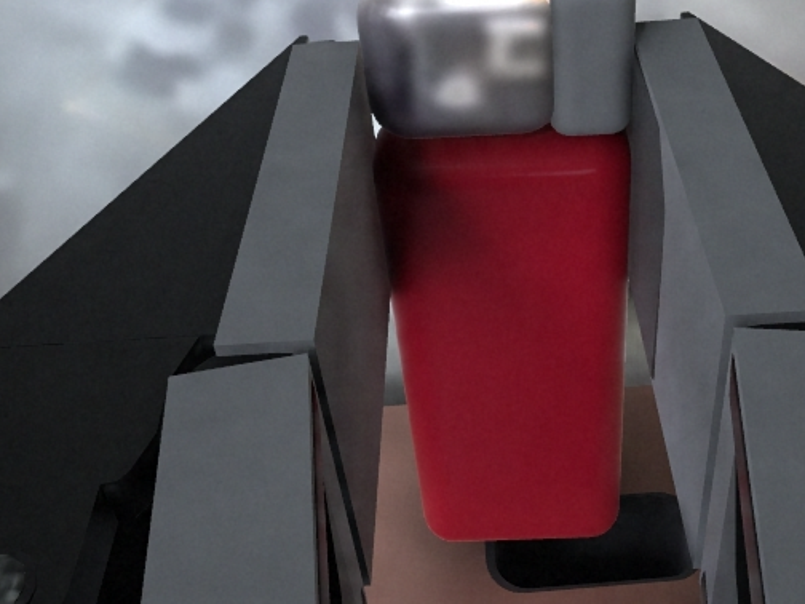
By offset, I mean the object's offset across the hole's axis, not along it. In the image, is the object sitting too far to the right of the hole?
No
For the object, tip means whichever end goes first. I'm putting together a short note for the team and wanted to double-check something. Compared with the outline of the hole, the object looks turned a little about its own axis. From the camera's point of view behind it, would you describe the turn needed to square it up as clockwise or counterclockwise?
Counterclockwise
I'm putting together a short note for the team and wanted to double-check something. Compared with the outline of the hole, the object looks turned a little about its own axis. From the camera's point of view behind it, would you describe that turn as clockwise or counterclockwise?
Clockwise
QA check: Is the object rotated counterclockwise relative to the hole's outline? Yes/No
No
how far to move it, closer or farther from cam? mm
closer, 2 mm
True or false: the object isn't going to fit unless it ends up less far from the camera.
True
